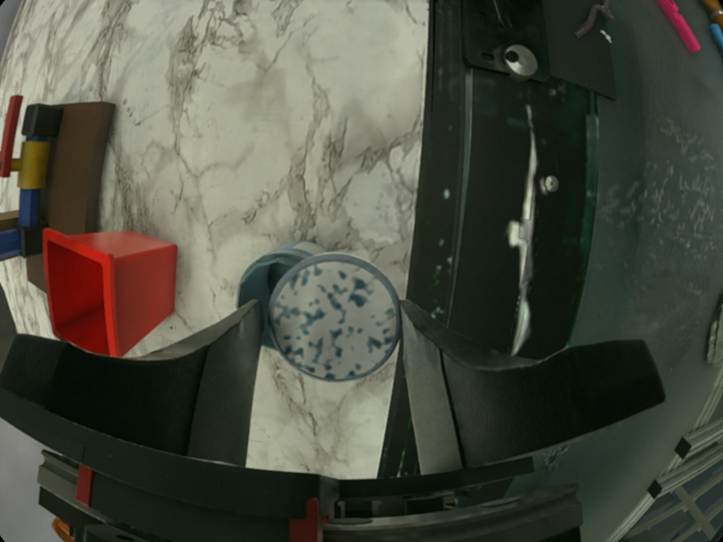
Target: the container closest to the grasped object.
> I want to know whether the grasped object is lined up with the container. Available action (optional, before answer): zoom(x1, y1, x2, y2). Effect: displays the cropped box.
zoom(130, 100, 490, 460)
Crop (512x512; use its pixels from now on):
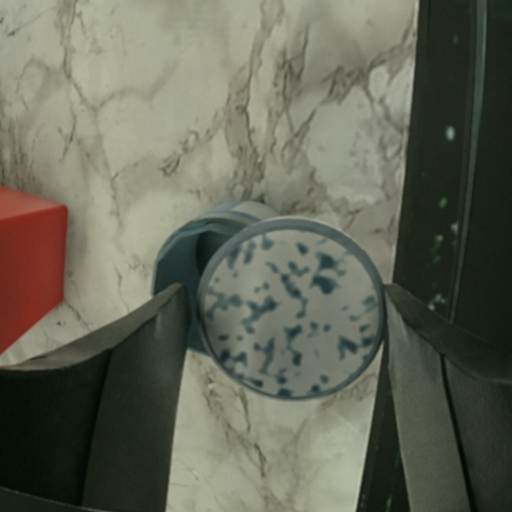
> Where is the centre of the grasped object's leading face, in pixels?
(292, 308)
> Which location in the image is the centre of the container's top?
(214, 297)
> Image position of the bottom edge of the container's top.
(220, 360)
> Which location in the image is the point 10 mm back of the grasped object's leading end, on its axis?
(291, 317)
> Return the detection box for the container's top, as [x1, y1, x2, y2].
[150, 226, 284, 360]
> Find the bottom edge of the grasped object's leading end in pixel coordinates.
(294, 390)
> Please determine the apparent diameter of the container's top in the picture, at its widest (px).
139 px
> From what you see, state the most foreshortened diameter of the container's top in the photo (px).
122 px
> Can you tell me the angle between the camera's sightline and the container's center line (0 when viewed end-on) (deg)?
28°
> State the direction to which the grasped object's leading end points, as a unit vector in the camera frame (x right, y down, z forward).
[-0.03, -0.14, 0.99]
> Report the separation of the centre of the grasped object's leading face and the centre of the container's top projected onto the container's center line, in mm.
18.4 mm
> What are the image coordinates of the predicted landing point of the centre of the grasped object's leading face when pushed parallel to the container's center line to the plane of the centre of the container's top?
(299, 290)
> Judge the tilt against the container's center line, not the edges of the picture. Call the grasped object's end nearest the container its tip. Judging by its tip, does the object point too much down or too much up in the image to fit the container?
down
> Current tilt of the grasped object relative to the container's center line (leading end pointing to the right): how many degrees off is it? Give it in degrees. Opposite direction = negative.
-5
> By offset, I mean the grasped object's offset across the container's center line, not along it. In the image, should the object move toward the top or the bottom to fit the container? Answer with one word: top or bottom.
bottom
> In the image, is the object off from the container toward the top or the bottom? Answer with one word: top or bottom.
top
